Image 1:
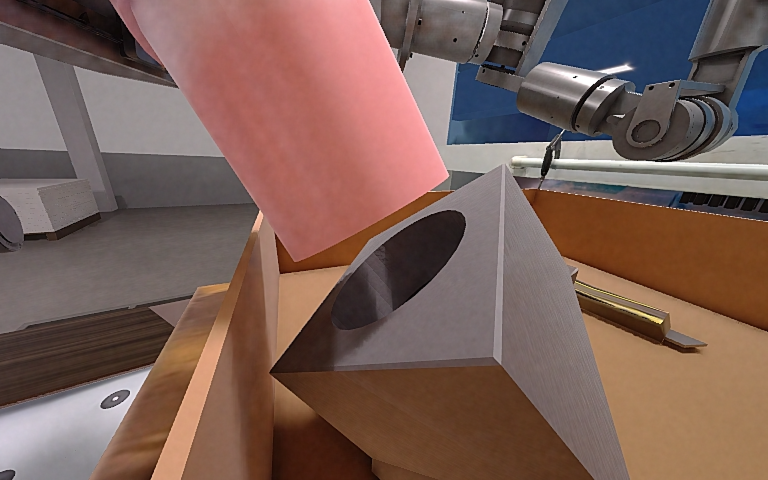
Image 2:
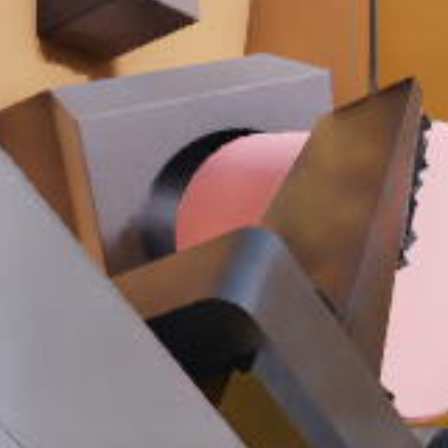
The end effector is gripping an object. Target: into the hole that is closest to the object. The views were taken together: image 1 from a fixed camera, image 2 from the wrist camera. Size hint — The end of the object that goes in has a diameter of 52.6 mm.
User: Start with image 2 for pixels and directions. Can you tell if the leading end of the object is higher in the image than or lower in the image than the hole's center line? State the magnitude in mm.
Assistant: higher, 1.8 mm
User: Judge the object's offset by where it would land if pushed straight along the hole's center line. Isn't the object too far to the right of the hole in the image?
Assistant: Yes
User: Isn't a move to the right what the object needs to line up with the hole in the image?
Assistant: No
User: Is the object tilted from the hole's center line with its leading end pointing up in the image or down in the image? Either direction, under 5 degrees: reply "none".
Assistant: down
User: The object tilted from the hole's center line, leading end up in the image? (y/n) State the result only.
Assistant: no
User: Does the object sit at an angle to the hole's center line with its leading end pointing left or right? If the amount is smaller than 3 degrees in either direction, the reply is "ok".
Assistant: left
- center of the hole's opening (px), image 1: (392,261)
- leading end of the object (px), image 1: (370,217)
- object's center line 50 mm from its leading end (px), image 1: (282,58)
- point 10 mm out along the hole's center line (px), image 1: (373,239)
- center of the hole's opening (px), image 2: (233,216)
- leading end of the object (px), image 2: (266,225)
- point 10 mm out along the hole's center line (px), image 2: (246,226)
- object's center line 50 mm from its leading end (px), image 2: (370,253)
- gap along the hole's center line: 16.4 mm
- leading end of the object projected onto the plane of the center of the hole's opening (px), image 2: (245,208)
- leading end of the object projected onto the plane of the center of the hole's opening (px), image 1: (402,255)
